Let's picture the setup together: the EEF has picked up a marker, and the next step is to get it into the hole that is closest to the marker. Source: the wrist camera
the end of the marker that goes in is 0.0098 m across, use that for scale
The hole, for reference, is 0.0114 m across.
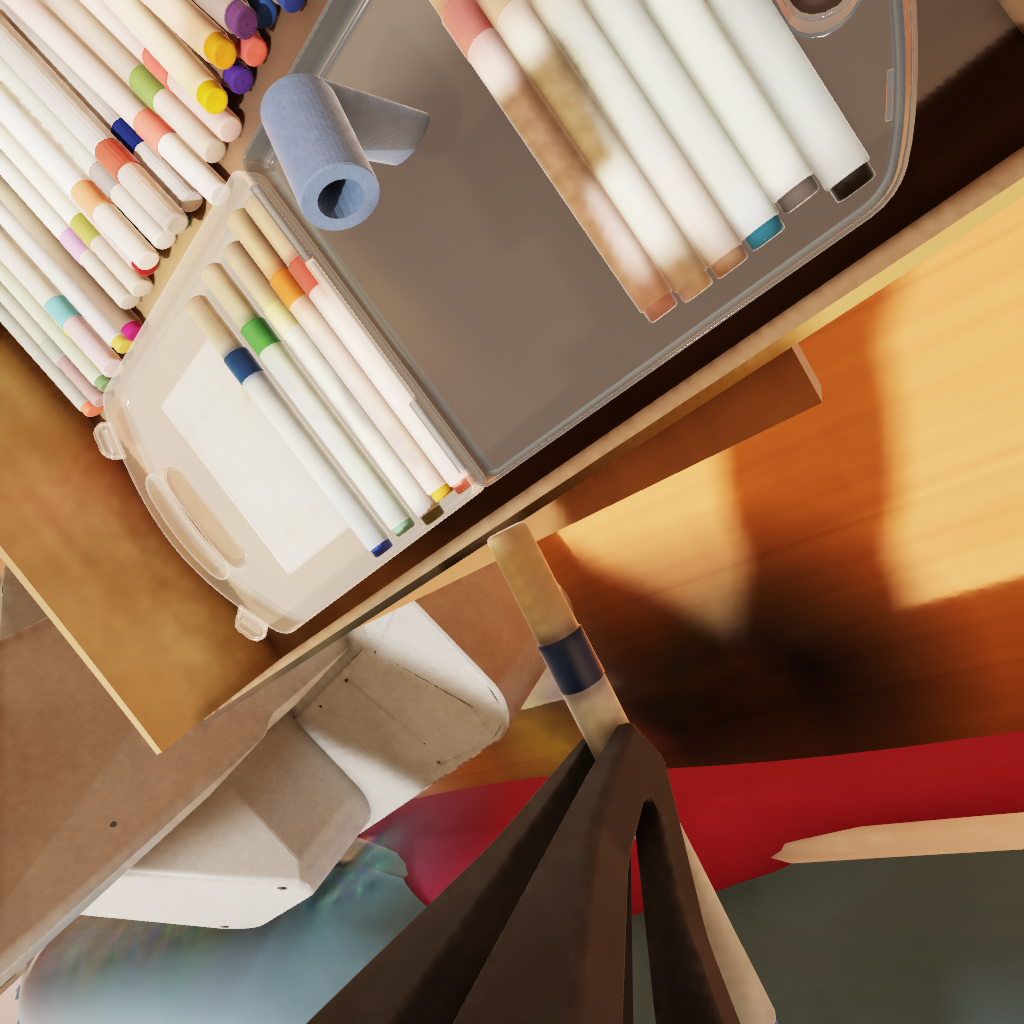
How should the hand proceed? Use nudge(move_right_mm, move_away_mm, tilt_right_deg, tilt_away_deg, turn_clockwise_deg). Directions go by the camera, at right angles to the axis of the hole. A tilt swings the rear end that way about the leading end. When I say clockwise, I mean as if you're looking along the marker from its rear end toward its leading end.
nudge(-1.8, -9.0, -2, -13, 0)
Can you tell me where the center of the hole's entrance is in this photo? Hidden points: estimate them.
[341, 199]
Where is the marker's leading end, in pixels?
[505, 529]
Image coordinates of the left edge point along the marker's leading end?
[485, 539]
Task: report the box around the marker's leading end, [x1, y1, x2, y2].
[485, 519, 524, 539]
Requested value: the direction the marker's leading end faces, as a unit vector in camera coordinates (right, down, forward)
[-0.45, -0.89, -0.01]
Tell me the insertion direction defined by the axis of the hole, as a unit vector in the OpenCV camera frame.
[-0.42, -0.88, 0.21]
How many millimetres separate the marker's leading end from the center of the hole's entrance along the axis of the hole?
87.1 mm
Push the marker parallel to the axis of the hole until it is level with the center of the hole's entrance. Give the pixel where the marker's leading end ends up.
[360, 222]
